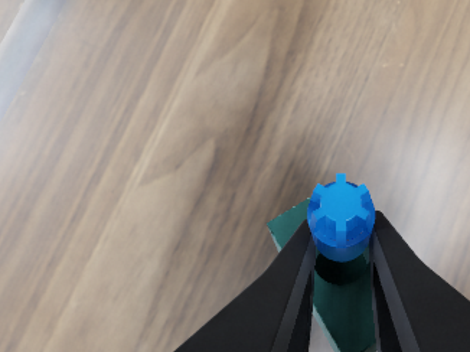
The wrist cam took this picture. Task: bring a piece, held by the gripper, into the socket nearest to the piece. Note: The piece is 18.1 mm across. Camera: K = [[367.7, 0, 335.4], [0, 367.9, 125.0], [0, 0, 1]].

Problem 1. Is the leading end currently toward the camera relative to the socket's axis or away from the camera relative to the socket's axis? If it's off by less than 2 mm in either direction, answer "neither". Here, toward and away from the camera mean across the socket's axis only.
away
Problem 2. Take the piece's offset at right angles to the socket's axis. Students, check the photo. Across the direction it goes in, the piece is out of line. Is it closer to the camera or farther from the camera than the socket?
Farther
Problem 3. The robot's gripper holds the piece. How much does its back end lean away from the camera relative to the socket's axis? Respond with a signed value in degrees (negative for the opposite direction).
-7
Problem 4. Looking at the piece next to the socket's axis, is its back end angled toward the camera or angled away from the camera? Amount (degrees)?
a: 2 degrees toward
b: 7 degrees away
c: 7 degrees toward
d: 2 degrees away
c
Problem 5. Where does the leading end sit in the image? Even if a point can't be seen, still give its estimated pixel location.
[341, 232]
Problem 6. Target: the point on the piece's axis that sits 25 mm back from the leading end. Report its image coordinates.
[341, 205]
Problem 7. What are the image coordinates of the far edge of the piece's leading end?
[340, 204]
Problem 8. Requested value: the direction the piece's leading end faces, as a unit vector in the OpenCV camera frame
[0.02, 0.52, 0.86]
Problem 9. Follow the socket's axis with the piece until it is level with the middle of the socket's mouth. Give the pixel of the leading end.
[341, 246]
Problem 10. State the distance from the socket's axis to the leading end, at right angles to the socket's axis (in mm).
2.6 mm
